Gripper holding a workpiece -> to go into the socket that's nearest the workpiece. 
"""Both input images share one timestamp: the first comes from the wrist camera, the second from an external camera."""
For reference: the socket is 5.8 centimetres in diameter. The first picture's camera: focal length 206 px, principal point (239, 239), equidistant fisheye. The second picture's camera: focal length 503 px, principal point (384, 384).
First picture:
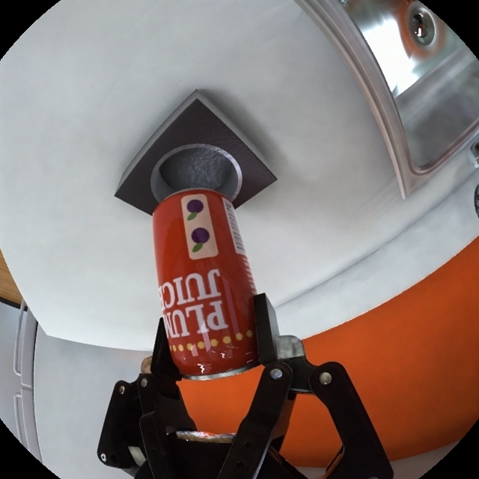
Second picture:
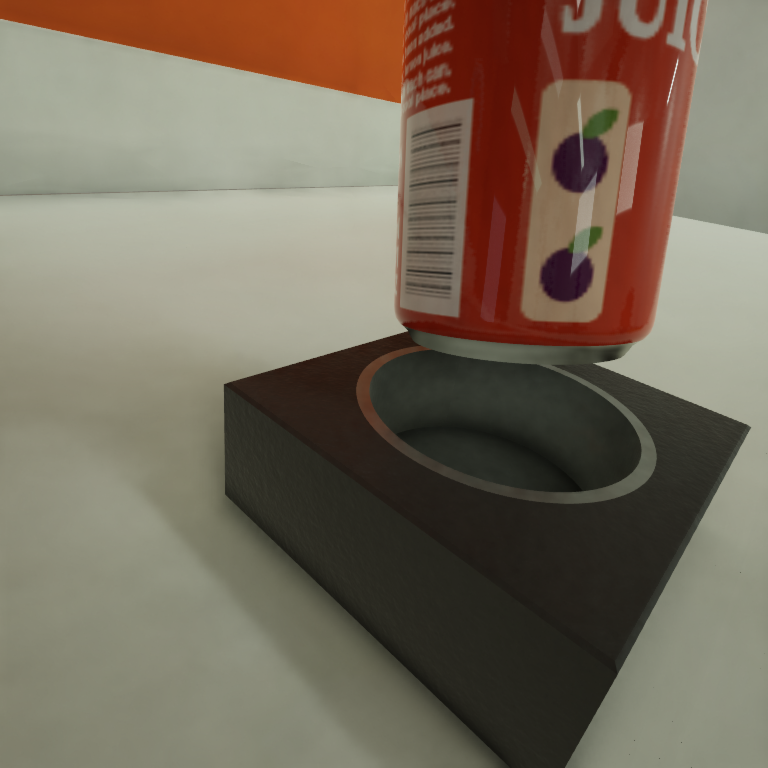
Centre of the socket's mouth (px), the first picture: (196, 185)
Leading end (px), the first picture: (191, 208)
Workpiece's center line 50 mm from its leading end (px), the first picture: (204, 278)
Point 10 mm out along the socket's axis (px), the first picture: (197, 194)
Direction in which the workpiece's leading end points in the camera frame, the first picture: [-0.24, -0.90, 0.37]
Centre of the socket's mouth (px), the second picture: (500, 404)
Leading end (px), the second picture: (513, 343)
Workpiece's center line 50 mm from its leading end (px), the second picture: (536, 109)
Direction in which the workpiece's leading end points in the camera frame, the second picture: [-0.03, 0.97, 0.25]
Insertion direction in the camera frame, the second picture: [-0.14, 0.88, 0.46]
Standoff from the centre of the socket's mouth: 9.1 mm
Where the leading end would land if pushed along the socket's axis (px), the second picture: (504, 377)
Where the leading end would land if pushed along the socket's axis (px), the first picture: (191, 200)
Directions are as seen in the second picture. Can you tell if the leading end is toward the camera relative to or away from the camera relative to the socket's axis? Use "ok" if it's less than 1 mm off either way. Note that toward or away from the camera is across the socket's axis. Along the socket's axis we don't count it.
Away
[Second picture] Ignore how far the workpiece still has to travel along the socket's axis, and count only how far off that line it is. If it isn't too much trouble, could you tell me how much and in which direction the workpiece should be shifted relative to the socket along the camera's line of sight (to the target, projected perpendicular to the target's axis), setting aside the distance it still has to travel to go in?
14.5 mm toward the camera
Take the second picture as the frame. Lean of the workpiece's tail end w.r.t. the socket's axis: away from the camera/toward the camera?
Away
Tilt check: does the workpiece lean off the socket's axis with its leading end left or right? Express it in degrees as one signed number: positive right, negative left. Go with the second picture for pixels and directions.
10
